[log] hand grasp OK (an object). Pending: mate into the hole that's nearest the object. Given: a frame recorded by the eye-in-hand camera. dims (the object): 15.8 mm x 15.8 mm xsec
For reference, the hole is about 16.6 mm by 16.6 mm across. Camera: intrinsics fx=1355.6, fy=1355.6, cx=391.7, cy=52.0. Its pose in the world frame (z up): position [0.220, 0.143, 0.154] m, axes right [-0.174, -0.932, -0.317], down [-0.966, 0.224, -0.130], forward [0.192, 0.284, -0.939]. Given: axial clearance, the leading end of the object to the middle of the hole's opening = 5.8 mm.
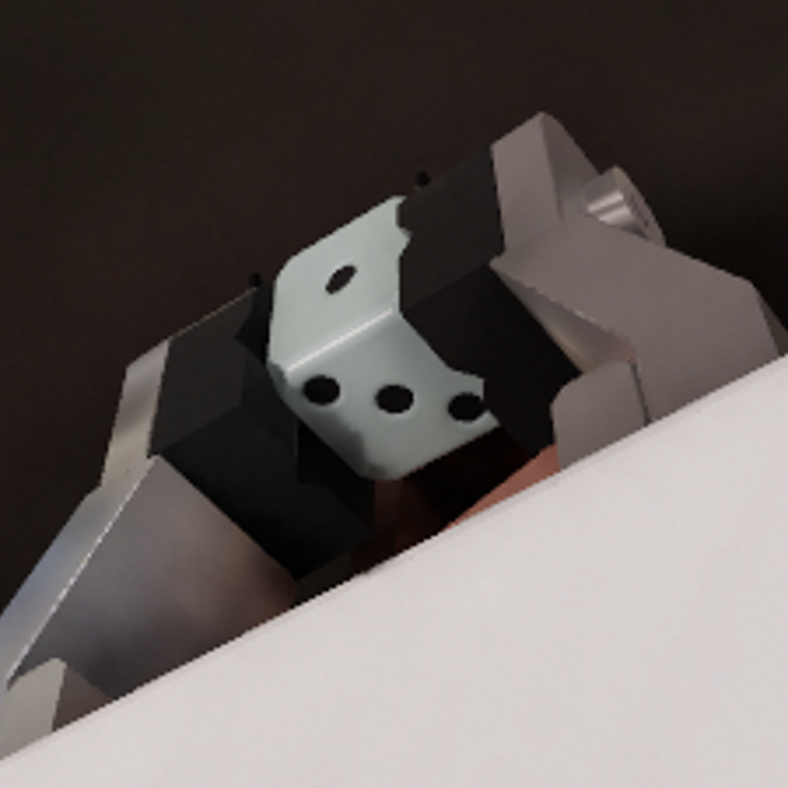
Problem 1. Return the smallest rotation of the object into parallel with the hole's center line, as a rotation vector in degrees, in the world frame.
[-9, 14, 5]
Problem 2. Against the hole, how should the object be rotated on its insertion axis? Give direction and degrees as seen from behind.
Anticlockwise 8.8°
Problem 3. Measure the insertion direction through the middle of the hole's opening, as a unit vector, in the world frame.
[-0.81, -0.42, -0.40]
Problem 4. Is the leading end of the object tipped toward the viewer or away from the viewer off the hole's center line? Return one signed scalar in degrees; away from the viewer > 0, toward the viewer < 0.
17.2
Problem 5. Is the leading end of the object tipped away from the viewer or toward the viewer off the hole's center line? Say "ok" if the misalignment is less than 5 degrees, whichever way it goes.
Away
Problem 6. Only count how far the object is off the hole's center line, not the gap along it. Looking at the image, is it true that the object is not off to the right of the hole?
No
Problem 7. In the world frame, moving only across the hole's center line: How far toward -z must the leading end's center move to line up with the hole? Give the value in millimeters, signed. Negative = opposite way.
-1
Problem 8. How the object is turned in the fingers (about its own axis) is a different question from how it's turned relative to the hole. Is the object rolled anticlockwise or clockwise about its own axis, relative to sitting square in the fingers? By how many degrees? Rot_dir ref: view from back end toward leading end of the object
Clockwise, 0.6 degrees
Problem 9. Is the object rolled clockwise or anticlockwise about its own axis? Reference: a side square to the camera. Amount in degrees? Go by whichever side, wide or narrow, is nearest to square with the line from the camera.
Clockwise, 26.3 degrees
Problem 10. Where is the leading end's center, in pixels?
(446, 392)
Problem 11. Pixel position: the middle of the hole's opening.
(469, 460)
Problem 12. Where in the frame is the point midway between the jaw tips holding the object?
(385, 286)
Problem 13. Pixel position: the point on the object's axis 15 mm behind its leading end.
(344, 283)
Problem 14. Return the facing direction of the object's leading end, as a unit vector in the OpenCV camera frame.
[0.58, 0.71, 0.39]
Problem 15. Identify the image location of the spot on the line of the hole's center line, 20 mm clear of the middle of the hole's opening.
(317, 296)
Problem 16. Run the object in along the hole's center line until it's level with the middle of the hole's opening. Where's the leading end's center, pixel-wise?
(489, 439)
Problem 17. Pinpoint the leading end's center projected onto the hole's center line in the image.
(425, 413)
